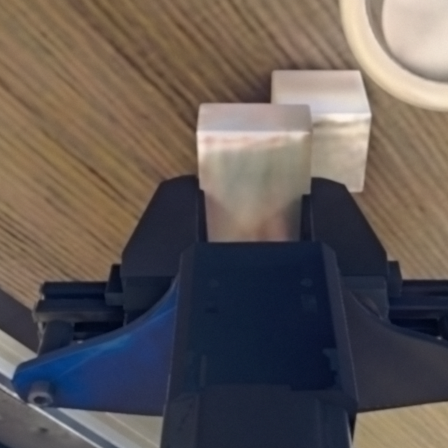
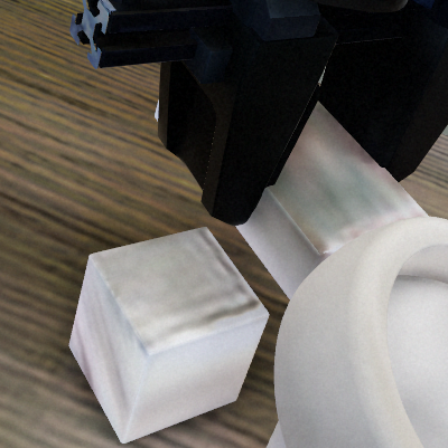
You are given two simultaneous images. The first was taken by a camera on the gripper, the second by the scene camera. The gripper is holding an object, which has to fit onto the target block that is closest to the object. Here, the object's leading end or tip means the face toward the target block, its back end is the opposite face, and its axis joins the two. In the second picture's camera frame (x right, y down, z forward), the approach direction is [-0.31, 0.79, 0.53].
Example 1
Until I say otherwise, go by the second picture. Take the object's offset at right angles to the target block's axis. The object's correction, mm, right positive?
-13 mm
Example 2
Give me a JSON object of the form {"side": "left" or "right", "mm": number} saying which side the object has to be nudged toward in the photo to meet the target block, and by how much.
{"side": "left", "mm": 13}
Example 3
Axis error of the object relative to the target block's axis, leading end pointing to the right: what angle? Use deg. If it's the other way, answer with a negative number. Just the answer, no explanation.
-0.3
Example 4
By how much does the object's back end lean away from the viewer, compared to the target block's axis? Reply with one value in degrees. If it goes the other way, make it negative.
-0.1
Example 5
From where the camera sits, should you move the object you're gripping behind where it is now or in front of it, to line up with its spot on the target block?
In front
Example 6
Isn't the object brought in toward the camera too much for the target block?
No
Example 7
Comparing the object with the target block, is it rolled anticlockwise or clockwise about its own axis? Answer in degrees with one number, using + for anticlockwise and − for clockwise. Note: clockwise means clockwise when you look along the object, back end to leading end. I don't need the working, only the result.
-0.2
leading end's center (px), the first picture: (254, 196)
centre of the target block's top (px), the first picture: (320, 155)
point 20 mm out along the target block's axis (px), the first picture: (325, 193)
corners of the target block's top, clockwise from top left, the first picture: (273, 113), (372, 113), (363, 193), (272, 194)
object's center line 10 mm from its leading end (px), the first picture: (254, 216)
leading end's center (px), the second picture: (276, 193)
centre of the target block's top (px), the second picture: (180, 283)
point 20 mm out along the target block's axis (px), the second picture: (202, 212)
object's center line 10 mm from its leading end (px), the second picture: (290, 157)
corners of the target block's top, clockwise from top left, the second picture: (86, 251), (207, 223), (273, 314), (149, 354)
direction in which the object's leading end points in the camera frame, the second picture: [-0.32, 0.78, 0.53]
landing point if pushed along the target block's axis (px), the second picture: (255, 254)
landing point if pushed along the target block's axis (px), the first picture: (254, 161)
